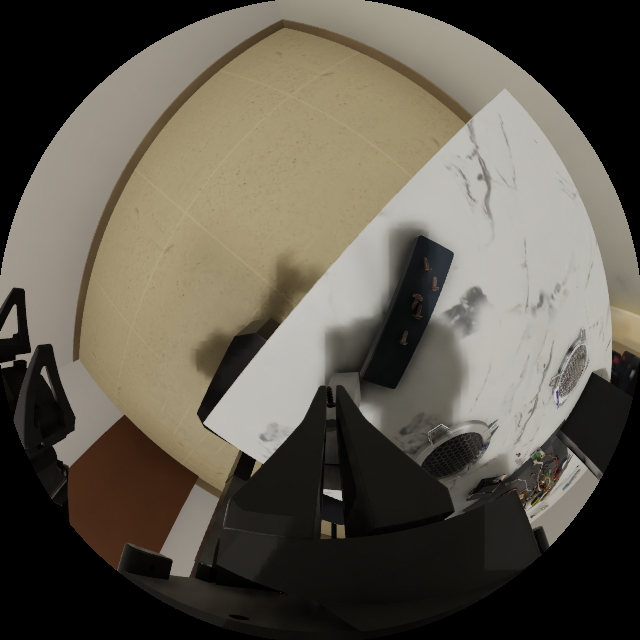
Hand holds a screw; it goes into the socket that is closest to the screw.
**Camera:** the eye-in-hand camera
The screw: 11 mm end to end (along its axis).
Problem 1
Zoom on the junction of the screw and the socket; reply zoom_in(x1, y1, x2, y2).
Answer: zoom_in(270, 380, 380, 490)
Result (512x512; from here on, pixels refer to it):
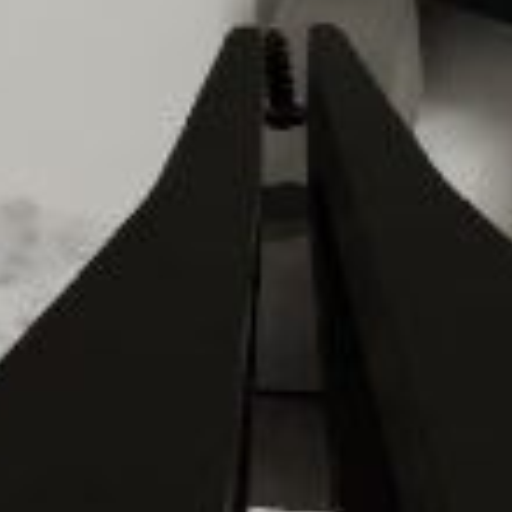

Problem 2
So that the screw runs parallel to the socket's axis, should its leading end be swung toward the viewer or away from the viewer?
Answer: away

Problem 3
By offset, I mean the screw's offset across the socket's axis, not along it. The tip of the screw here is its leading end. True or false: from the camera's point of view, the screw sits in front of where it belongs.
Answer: True

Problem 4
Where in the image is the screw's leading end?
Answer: (286, 126)

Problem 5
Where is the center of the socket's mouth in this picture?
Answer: (277, 210)

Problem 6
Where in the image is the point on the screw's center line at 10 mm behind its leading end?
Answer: (273, 40)

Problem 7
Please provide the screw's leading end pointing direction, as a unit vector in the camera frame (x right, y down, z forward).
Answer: [0.14, 0.99, -0.09]

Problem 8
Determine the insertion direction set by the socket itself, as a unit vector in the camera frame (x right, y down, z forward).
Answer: [0.15, 0.96, 0.25]

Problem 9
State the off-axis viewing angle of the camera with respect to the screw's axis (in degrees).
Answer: 73 degrees

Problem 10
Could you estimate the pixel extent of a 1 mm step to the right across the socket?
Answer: 8.0

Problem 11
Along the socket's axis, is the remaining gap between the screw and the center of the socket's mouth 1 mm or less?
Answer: no

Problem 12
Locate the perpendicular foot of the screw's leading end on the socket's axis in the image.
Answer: (256, 93)

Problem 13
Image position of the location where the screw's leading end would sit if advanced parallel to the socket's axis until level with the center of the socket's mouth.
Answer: (305, 244)
